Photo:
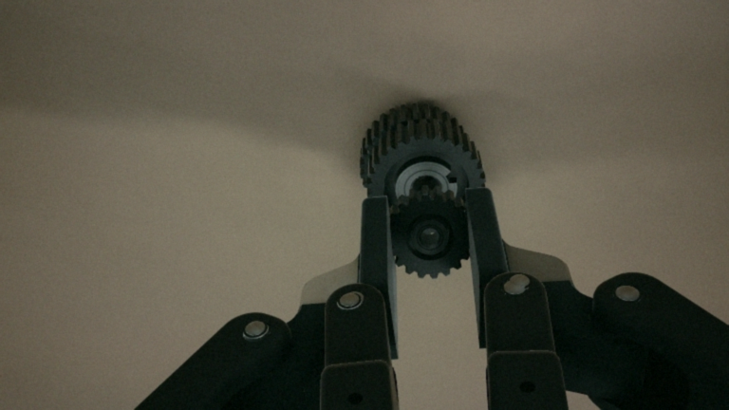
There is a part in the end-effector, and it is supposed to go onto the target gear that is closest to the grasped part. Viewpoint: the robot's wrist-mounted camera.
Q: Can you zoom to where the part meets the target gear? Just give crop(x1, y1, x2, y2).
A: crop(320, 90, 550, 320)
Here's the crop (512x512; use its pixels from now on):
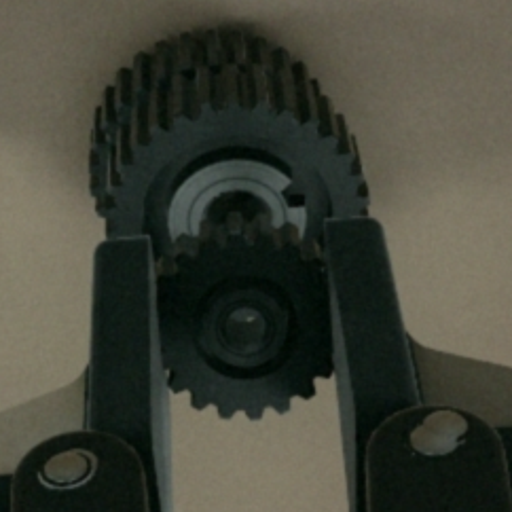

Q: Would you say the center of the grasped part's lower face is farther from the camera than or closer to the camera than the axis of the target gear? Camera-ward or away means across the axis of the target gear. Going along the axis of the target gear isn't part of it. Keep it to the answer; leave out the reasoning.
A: Farther

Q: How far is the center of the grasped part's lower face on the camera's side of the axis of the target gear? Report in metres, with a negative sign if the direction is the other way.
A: -0.0034

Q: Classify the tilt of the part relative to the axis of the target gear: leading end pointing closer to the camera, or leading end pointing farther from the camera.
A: Farther

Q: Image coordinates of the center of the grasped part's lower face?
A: [243, 303]

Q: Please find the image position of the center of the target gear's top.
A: [236, 220]

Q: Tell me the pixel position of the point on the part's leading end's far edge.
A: [251, 394]

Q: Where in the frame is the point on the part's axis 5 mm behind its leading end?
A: [244, 316]

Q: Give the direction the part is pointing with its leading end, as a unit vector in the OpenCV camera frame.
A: [0.06, -0.25, 0.97]

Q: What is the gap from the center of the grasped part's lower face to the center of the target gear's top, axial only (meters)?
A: 0.0134 m

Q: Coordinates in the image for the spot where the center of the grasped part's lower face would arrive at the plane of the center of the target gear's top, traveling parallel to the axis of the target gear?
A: [238, 243]

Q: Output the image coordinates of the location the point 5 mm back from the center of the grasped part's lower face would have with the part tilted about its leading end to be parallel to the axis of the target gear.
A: [245, 328]

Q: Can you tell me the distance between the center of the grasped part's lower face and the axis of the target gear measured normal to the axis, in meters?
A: 0.0034 m
